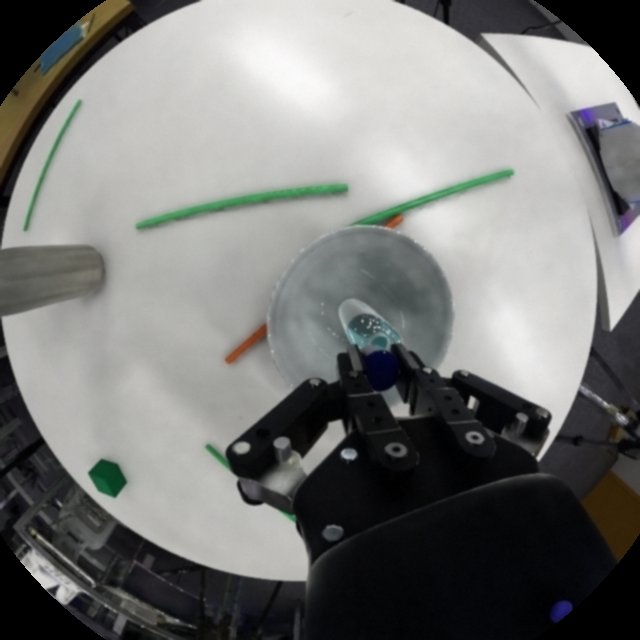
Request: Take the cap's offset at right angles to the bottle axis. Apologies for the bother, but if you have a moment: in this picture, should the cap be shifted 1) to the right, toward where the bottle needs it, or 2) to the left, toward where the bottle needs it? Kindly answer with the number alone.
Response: 1

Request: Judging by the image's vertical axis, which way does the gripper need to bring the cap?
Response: Up

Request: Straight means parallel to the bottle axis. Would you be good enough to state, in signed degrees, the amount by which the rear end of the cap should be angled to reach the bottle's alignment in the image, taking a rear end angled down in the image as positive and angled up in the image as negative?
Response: +9°

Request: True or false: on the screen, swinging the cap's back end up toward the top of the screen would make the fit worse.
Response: True
